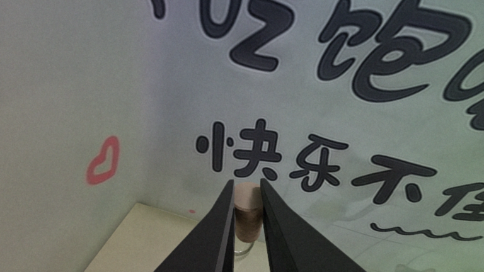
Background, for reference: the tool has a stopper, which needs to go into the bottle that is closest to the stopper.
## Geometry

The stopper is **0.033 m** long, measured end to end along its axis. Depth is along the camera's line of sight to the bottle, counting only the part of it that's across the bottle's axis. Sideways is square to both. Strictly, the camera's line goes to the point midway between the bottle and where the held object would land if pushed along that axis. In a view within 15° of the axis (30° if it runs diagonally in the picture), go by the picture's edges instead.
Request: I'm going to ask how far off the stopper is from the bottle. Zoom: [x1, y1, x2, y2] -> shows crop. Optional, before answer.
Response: [190, 162, 300, 272]
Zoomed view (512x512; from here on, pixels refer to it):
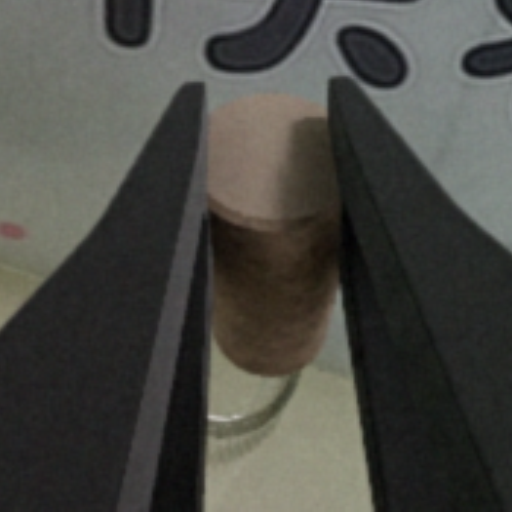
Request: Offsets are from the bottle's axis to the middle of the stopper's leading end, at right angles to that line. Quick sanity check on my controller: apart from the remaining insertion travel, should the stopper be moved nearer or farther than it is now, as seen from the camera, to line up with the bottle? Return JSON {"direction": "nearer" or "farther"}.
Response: {"direction": "nearer"}
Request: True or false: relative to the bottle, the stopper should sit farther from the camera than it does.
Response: False
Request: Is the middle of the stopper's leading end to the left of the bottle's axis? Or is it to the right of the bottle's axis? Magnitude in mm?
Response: 6.4 mm right
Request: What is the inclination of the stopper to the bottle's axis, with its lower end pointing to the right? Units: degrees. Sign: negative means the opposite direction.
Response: 18
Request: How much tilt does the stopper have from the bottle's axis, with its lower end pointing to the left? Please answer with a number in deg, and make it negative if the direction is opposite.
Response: -18
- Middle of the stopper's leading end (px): [269, 323]
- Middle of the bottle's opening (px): [215, 324]
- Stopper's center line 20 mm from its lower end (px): [272, 226]
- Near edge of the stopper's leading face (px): [241, 374]
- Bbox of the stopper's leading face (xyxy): [211, 272, 328, 381]
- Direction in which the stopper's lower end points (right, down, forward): [0.00, 0.89, 0.46]
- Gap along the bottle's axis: 2.5 mm
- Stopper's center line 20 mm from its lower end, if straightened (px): [316, 250]
